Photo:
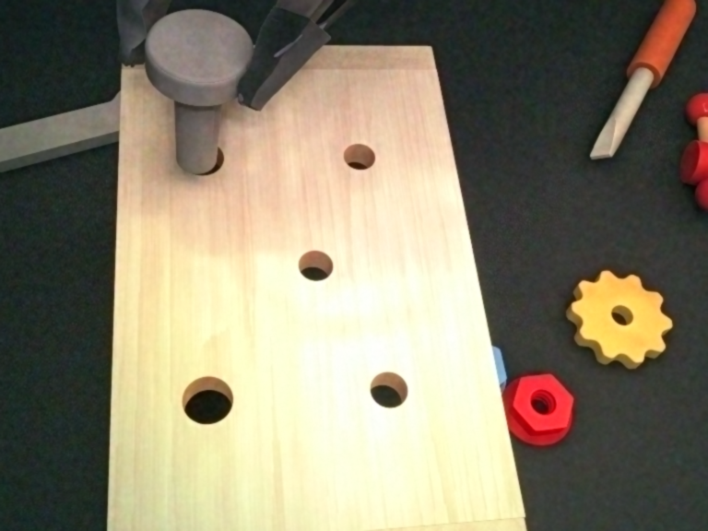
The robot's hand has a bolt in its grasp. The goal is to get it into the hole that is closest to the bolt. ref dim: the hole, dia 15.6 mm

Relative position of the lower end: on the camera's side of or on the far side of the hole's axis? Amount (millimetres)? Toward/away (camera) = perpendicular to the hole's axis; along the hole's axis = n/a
3.6 mm to the camera's side

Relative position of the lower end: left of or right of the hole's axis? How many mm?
2.2 mm left

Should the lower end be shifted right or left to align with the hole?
right

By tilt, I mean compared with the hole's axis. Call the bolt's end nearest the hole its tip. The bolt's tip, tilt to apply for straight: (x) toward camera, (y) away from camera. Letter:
y

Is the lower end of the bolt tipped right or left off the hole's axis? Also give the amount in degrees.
4° left

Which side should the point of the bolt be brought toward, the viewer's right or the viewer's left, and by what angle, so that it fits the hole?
The viewer's right, 4°
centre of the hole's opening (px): (202, 158)
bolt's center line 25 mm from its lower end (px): (198, 111)
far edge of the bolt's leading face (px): (195, 144)
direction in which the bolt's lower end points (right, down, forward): [-0.17, 0.55, 0.82]
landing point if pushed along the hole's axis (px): (196, 166)
